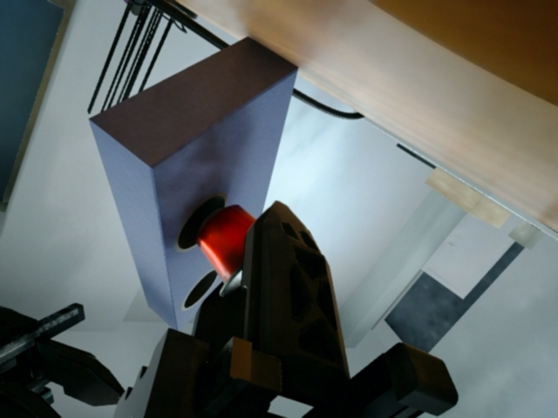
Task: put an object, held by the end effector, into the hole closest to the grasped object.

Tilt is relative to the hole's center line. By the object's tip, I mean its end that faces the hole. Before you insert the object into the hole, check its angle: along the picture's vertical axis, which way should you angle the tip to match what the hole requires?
Down
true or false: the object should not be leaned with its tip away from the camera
false
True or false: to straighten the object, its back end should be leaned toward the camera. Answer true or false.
true
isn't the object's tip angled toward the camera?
yes
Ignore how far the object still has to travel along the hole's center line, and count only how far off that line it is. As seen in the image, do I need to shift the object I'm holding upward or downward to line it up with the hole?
downward
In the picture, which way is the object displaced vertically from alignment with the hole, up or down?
Up
